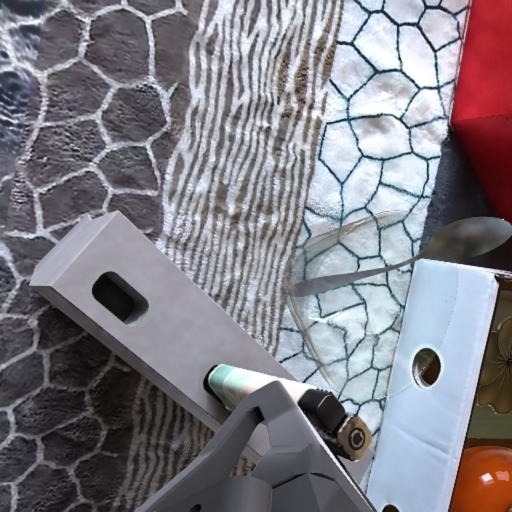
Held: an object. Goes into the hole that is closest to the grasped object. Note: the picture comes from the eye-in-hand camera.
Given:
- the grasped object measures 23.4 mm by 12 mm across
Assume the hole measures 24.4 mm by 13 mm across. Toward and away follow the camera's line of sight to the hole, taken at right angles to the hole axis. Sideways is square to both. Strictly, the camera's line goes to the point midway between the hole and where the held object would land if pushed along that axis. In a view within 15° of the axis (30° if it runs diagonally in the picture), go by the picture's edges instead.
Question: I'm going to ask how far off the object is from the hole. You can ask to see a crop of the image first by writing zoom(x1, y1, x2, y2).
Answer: zoom(120, 260, 360, 500)
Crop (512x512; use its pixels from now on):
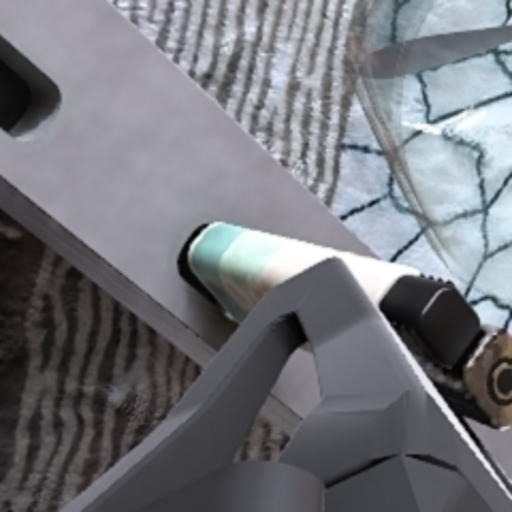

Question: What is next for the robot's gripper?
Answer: Swing the object's tail end 5.8° away from the viewer, pivoting on its leading end. Turn it 8.8° anticlockwise, as seen from its tail end. Then push it straight in.

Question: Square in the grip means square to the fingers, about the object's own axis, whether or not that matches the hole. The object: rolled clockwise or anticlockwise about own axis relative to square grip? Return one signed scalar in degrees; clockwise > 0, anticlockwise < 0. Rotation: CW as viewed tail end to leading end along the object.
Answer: -1.8

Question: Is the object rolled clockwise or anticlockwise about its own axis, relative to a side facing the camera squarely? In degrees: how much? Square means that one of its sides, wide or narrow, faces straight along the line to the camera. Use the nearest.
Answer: clockwise, 27.3°
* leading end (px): (232, 274)
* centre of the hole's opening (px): (225, 273)
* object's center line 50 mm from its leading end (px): (365, 317)
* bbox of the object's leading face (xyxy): [186, 222, 276, 325]
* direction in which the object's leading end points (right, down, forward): [-0.49, 0.09, 0.87]
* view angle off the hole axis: 33.1°
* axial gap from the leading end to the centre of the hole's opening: 0.18 cm
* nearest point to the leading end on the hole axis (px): (230, 275)
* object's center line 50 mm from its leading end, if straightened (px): (387, 326)
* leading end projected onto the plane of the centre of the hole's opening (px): (227, 272)
